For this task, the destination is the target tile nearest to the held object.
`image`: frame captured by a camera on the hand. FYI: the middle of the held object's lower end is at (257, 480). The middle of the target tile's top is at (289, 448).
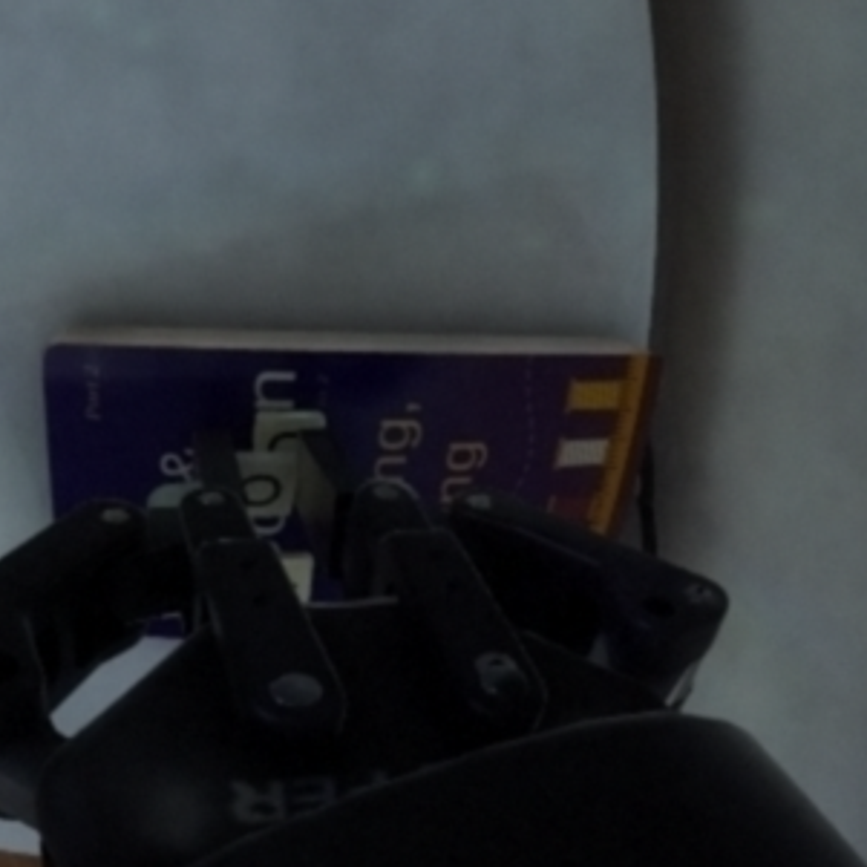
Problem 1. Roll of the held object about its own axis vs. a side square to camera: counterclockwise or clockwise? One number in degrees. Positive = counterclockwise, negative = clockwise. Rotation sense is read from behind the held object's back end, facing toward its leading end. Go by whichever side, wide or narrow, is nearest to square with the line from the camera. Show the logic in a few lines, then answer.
Across its leading end, its midline runs from (220, 480) to (292, 479)
Square to the camera, that would run from (220, 487) to (292, 472)
So it's rolled about 15° clockwise
Answer: -15
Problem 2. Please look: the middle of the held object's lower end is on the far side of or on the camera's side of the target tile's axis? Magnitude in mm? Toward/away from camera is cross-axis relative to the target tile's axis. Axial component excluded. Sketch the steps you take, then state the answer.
Leading end at (257, 480), target tile at (289, 448)
Gap along the axis ≈ 12.1 mm
Pushed straight on, it lands at (255, 459)
Its miss has a component of 6.3 px away from the camera
Scale that way ≈ 3.21 px/mm
Offset = 6.3 / 3.21 = 2.0 mm
Answer: far side, 2.0 mm
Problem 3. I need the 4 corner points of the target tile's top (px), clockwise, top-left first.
(256, 415), (327, 417), (320, 479), (252, 478)
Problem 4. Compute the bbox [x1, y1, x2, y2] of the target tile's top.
[252, 415, 327, 479]
